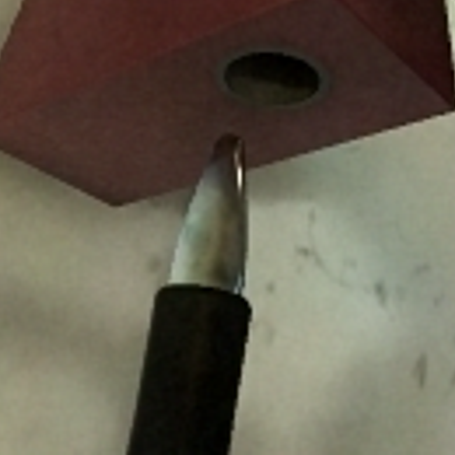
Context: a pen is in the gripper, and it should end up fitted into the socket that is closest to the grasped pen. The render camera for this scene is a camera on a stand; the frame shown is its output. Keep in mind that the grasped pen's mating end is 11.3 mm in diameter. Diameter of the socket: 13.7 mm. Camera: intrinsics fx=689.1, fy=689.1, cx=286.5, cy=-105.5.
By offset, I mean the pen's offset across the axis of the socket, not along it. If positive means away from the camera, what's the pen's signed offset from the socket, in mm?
+1.7 mm
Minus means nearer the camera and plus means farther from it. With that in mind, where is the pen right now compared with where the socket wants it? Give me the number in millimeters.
+1.7 mm
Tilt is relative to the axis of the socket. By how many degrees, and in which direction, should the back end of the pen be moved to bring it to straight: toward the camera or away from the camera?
4°, toward the camera
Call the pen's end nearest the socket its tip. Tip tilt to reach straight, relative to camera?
4° away from the camera.
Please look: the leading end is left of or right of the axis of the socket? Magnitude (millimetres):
Left, 4.7 mm
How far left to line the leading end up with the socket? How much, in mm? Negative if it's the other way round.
-4.7
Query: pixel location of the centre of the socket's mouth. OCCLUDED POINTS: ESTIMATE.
(272, 80)
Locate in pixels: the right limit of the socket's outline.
(320, 85)
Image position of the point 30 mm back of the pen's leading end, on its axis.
(185, 414)
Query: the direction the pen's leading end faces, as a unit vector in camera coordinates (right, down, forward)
[0.10, -0.73, 0.68]
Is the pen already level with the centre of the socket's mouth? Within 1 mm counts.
No
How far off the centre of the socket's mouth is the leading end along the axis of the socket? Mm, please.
8.3 mm
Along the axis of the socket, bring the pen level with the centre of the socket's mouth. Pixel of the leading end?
(238, 82)
